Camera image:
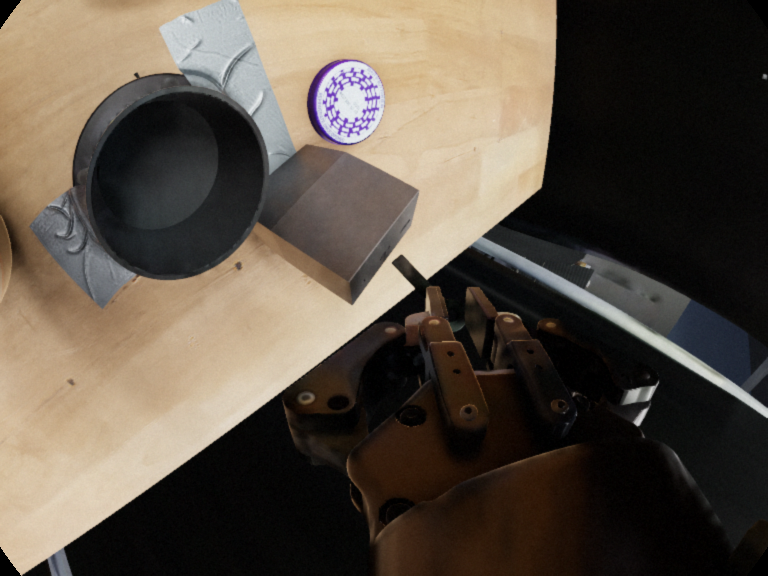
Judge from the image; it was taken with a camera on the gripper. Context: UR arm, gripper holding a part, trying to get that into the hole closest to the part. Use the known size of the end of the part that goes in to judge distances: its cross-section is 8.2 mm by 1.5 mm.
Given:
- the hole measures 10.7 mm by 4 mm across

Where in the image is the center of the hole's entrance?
[385, 252]

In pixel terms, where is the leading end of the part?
[396, 258]

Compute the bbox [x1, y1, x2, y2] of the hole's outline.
[380, 245, 390, 260]

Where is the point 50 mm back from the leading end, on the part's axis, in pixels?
[457, 322]

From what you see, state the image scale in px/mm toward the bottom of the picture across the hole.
1.7

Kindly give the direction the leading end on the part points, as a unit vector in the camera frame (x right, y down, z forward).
[-0.68, -0.72, 0.11]

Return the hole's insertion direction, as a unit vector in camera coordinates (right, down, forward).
[-0.83, -0.53, 0.15]

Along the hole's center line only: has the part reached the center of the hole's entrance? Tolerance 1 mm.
no

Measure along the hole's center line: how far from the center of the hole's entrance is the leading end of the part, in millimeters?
7.3 mm

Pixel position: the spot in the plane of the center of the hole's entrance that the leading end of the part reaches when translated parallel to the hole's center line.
[385, 251]

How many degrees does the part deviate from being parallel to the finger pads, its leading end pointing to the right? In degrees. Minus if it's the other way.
-43.1

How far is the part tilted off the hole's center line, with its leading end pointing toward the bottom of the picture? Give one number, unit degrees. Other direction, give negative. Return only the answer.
-14.2

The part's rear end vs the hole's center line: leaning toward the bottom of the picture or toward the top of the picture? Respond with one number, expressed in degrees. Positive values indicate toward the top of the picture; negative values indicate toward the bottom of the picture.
-14.2

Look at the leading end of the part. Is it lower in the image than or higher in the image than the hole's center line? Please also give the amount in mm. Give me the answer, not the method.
higher, 0.5 mm

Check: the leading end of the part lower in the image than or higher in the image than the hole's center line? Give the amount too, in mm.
higher, 0.5 mm

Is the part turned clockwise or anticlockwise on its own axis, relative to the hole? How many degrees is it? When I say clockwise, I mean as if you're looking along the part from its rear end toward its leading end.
Hard to tell from this view: probably between 7.0° anticlockwise and 40.0° anticlockwise. I'd look again from closer, or from another side.

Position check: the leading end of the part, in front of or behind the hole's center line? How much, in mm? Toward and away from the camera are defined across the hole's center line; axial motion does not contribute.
Hard to tell from this view: probably between 4.0 mm in front and 8.0 mm behind. A closer look or another angle would help.
